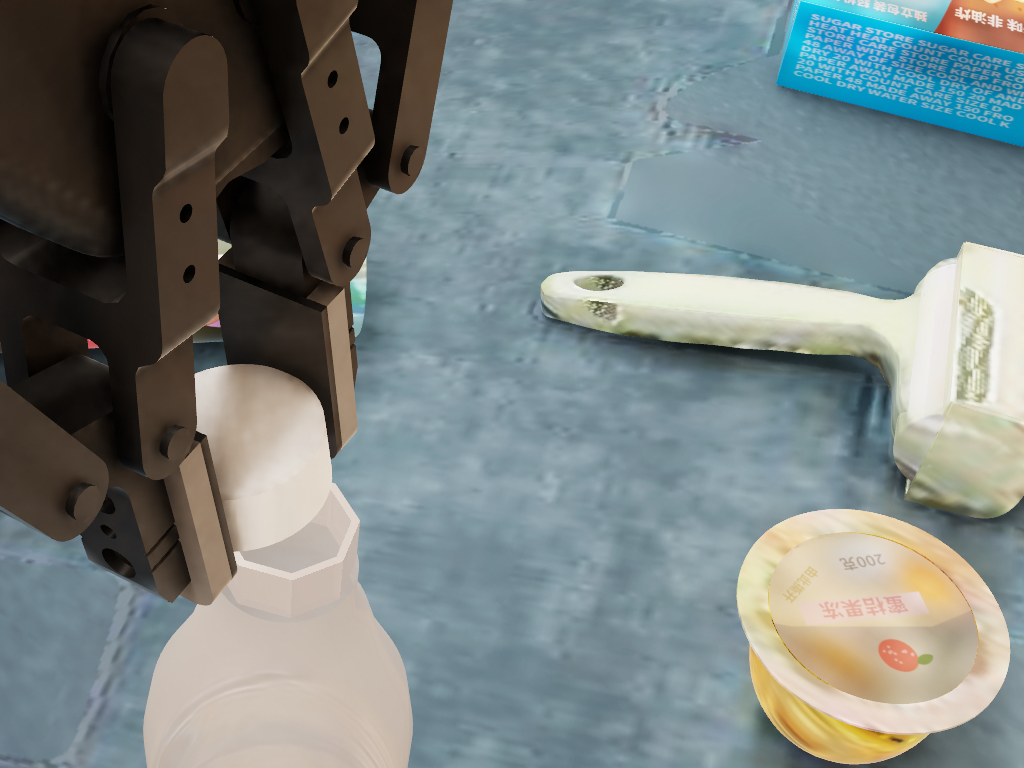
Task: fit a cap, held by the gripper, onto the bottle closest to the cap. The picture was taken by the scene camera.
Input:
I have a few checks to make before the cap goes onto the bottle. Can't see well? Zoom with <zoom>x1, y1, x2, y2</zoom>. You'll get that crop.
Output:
<zoom>100, 250, 560, 710</zoom>
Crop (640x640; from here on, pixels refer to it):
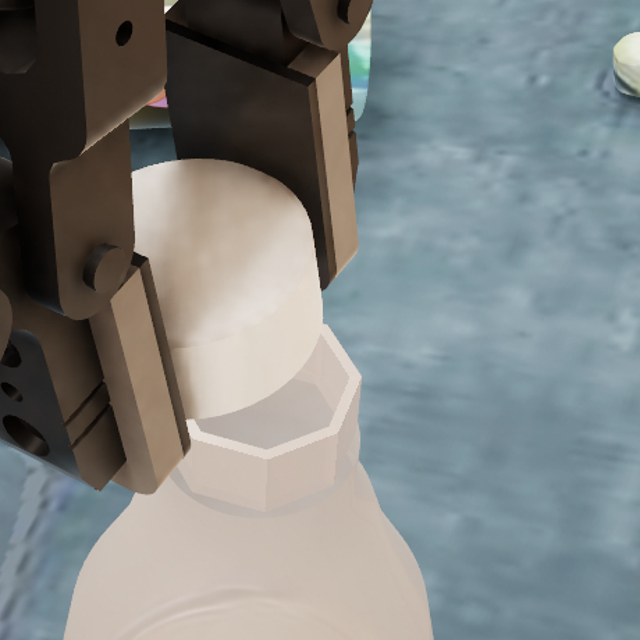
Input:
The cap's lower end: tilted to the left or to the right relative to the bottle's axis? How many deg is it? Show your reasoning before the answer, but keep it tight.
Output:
Lower end at (198, 321)
10 mm back along its center line: (187, 266)
If it were straight, that would be at (199, 265)
The difference has a component of 12.1 px to the left
At about 8.53 px/mm, that's 12.1 / 8.53 = 1.4 mm
Its tail end leans asin(1.4 / 10) = 8° that way, so its lower end points to the right
=> Right, 8°
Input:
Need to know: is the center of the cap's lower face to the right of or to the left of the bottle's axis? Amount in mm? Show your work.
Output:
Lower end at (198, 321), bottle at (261, 380)
Gap along the axis ≈ 10.4 mm
Pushed straight on, it lands at (197, 376)
Its miss has a component of 64.0 px to the left
Scale that way ≈ 8.03 px/mm
Offset = 64.0 / 8.03 = 8.0 mm
=> Left, 8.0 mm
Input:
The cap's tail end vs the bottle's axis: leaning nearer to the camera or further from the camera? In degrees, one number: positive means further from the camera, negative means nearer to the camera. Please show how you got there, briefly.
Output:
Lower end at (198, 321)
10 mm back along its center line: (187, 266)
If it were straight, that would be at (199, 265)
The difference has a component of 0.6 px nearer to the camera
At about 6.16 px/mm, that's 0.6 / 6.16 = 0.1 mm
Its tail end leans asin(0.1 / 10) = 1° that way, so its lower end points further from the camera
=> -1
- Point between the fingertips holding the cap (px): (186, 311)
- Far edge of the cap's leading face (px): (202, 231)
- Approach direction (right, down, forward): [-0.13, 0.71, 0.69]
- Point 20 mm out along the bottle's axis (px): (266, 272)
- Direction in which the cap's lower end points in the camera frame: [0.01, 0.70, 0.72]
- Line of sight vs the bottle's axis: 40°
